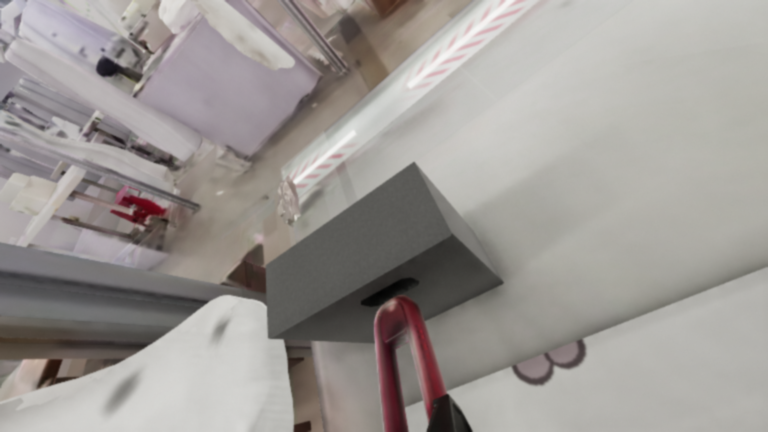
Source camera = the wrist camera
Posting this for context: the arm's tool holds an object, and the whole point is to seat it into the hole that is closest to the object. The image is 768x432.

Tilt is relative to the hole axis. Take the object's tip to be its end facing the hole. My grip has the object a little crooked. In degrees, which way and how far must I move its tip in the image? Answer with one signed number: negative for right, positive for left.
6°

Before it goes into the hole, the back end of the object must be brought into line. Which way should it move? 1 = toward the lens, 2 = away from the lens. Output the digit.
2

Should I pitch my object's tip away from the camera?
No.
